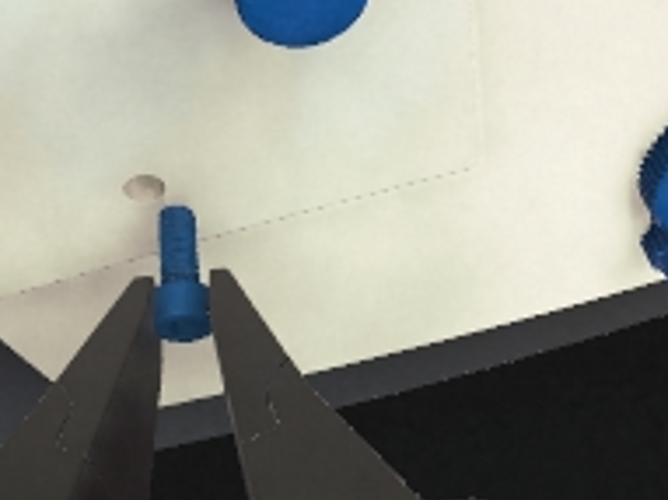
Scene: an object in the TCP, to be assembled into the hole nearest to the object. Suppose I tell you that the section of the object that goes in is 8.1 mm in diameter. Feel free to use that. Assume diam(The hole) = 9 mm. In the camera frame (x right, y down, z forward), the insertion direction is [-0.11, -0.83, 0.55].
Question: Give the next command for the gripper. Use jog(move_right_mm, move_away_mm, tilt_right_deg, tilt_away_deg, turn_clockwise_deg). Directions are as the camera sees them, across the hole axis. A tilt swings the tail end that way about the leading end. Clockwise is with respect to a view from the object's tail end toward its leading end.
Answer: jog(-6.9, -2.0, 0, -3, 0)
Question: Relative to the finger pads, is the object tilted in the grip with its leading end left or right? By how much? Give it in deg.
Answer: 2° left
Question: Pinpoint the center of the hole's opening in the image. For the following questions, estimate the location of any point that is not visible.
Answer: (144, 189)
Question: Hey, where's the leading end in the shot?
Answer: (177, 215)
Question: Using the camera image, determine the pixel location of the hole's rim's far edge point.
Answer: (145, 203)
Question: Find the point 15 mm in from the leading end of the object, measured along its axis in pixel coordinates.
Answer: (181, 273)
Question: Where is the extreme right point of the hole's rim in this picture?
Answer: (165, 188)
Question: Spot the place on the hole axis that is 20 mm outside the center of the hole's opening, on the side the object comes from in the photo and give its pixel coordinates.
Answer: (146, 262)
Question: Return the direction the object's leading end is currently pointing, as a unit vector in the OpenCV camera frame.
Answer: [-0.11, -0.86, 0.50]
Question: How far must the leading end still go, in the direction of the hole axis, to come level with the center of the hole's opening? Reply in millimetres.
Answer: 6 mm
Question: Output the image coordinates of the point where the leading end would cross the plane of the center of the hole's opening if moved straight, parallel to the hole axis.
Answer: (175, 194)
